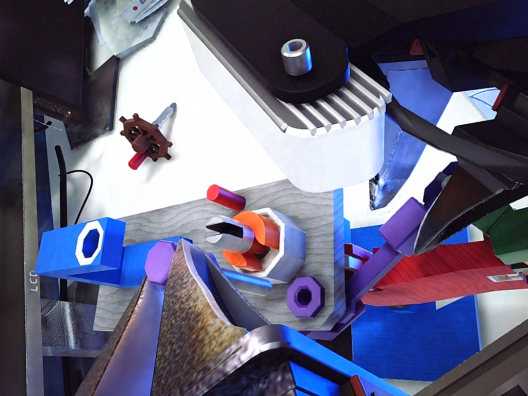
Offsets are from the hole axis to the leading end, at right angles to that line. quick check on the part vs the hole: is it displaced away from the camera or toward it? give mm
away from the camera, 2 mm
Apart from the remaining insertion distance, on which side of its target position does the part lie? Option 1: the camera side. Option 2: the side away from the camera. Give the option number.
2
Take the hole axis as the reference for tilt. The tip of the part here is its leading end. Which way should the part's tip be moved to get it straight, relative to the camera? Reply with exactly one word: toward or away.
toward
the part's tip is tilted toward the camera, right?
no
